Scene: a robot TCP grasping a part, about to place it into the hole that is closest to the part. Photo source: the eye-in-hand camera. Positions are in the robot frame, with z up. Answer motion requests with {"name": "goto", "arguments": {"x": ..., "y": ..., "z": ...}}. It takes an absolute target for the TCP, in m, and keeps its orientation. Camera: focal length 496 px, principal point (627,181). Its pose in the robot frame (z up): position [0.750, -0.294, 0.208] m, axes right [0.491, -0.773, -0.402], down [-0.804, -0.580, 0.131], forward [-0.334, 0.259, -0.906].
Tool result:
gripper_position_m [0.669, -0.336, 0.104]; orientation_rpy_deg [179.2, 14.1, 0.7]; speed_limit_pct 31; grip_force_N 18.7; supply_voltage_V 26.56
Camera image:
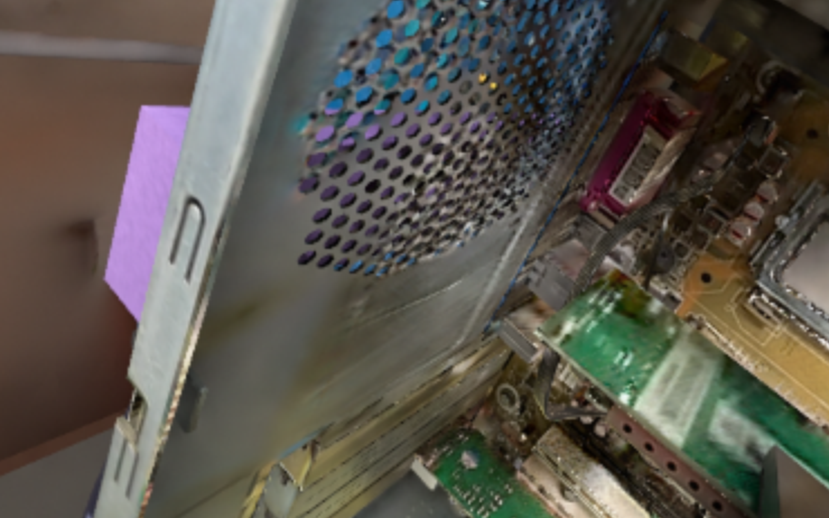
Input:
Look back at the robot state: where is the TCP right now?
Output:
[0.669, -0.336, 0.104]
